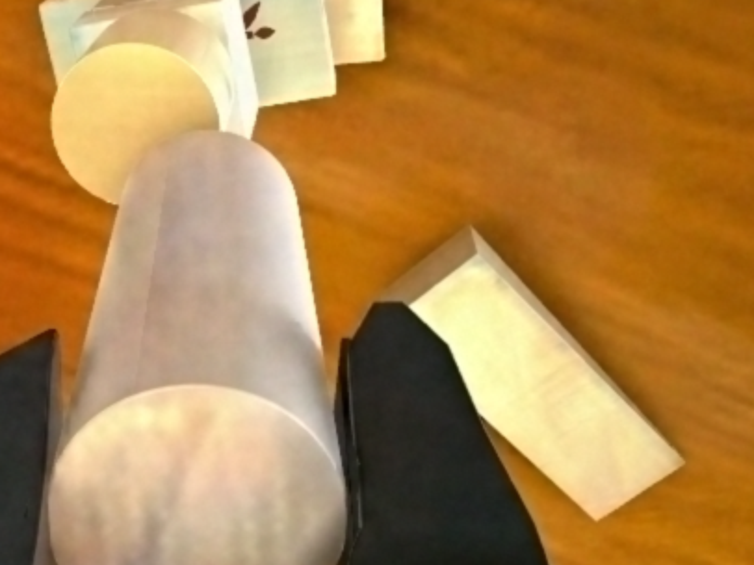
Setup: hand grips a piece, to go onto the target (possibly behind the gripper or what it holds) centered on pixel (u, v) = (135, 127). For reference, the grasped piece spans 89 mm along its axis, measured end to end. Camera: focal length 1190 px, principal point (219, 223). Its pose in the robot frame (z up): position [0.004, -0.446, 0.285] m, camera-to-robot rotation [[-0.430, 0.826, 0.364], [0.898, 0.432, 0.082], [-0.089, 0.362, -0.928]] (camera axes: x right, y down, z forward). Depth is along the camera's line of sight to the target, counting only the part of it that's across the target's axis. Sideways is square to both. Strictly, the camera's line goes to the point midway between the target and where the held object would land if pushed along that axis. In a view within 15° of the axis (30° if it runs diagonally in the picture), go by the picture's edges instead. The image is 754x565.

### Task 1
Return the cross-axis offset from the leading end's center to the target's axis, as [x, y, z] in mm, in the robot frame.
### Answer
[-5.4, -17.4, 0.0]

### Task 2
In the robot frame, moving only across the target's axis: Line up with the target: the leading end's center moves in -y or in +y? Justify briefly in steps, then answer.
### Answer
Move right ≈ -16.9 mm, along [-0.08, 1.00, 0.00]
Move away from the camera ≈ -6.7 mm, along [1.00, 0.08, 0.00]
y: -16.9 × 1.0 + -6.7 × 0.08 = -17.4 mm
Answer: -y

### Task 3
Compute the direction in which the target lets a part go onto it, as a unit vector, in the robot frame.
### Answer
[0.00, 0.00, -1.00]

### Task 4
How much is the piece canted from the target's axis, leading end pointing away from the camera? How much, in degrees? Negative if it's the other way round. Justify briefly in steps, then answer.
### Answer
If it were straight, the piece would be seen about 22° from end-on
It's seen about 20° from end-on
Its rear end leans 22 - 20 = 2° toward the camera, so its leading end points away from the camera
Answer: +2

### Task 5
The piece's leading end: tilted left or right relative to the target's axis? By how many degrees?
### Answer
Left, 4°

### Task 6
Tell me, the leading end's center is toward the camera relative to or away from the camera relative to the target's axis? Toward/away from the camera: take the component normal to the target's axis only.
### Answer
Away

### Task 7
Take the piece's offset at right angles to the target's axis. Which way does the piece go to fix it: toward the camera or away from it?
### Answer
Toward the camera, 6.7 mm.

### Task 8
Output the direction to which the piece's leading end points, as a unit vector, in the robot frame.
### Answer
[0.05, -0.07, -1.00]

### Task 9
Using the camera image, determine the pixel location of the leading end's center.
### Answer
(208, 214)

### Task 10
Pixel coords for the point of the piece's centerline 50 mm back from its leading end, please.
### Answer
(203, 346)

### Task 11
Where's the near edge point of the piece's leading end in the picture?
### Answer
(241, 134)

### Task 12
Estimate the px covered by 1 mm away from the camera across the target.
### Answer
5.5

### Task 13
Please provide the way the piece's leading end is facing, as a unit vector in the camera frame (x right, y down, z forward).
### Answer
[0.01, -0.35, 0.94]

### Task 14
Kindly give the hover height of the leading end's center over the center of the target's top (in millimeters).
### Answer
8.1 mm

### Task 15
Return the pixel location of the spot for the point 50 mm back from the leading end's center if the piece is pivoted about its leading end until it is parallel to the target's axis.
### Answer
(171, 353)

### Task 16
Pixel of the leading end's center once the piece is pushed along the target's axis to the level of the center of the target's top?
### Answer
(213, 198)
